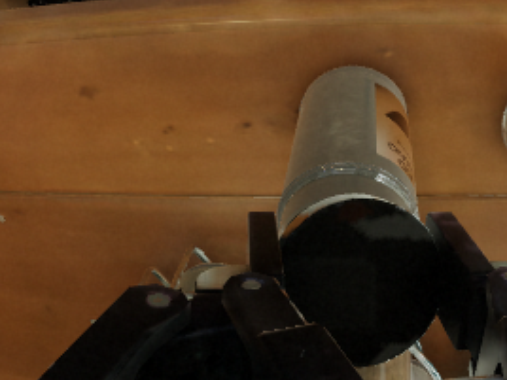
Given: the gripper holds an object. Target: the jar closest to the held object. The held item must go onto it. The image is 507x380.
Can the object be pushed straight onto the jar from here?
Not yet. Swing the object's back end 10.8° to the left and 30.4° further from the camera, pivoting on its leading end. Move the object 2.2 mm to the left and 2.6 mm further from the camera. Then slide it straight on.

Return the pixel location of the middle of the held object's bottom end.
[352, 275]

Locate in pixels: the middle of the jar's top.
[345, 253]

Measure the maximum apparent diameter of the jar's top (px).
139

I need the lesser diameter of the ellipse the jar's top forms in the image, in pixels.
107

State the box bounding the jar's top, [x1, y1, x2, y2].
[275, 195, 415, 302]

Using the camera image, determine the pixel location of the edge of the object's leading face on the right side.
[430, 276]

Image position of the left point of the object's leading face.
[269, 273]

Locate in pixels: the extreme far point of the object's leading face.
[355, 353]

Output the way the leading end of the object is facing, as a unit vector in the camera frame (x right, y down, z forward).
[-0.03, 0.00, 1.00]

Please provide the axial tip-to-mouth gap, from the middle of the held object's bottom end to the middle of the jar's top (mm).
12.4

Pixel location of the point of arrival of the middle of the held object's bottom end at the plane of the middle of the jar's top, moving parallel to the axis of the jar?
[353, 246]

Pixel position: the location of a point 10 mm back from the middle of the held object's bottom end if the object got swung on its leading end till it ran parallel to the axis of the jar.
[350, 301]
